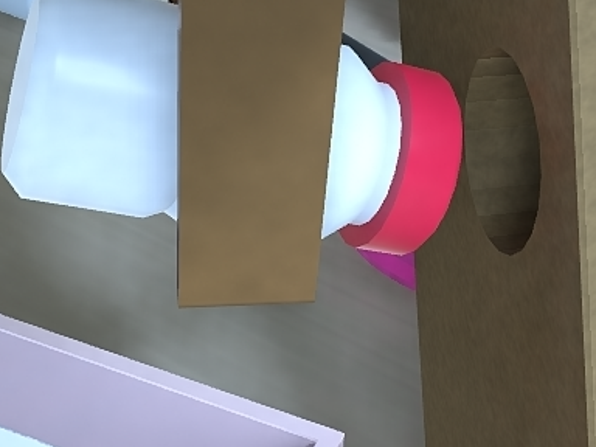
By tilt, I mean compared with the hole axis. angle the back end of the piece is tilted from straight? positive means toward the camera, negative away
+8.9°
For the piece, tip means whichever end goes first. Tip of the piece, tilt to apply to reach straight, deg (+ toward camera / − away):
8.9°
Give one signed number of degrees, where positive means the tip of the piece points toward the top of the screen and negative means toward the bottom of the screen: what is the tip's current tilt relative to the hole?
-15.0
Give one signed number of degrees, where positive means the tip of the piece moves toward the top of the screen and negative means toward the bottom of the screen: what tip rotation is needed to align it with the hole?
15.0
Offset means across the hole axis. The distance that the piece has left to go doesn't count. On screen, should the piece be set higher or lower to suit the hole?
higher
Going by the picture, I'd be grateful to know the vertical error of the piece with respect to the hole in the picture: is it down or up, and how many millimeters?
Down, 0.7 mm
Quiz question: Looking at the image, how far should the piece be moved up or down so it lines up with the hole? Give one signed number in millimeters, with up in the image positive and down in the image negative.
+0.7 mm
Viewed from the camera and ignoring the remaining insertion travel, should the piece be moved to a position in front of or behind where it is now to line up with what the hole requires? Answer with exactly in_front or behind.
behind
